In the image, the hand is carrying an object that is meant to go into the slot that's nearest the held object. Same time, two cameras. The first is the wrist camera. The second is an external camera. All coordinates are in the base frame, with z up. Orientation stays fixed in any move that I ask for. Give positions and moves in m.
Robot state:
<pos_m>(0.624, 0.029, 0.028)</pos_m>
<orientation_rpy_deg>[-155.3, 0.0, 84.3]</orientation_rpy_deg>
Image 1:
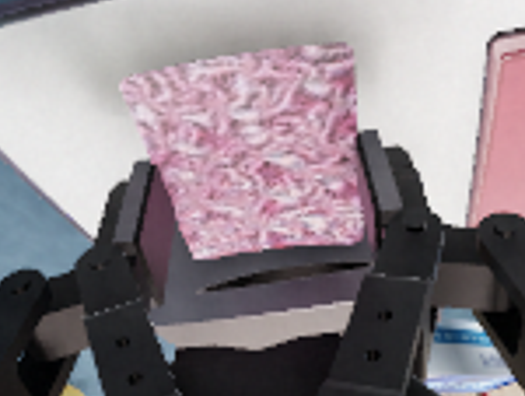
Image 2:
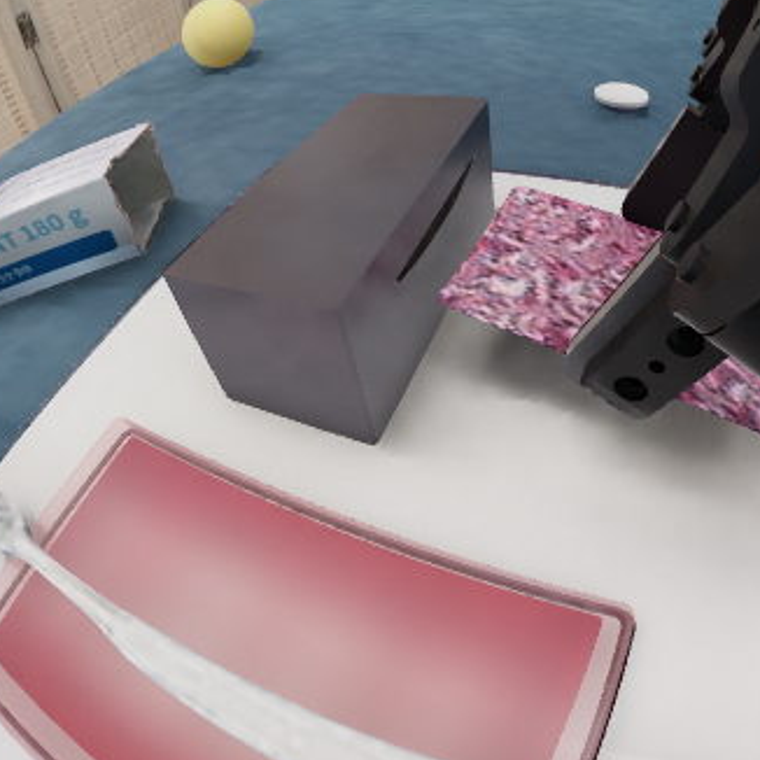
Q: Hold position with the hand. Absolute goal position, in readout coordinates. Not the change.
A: (0.624, 0.029, 0.028)
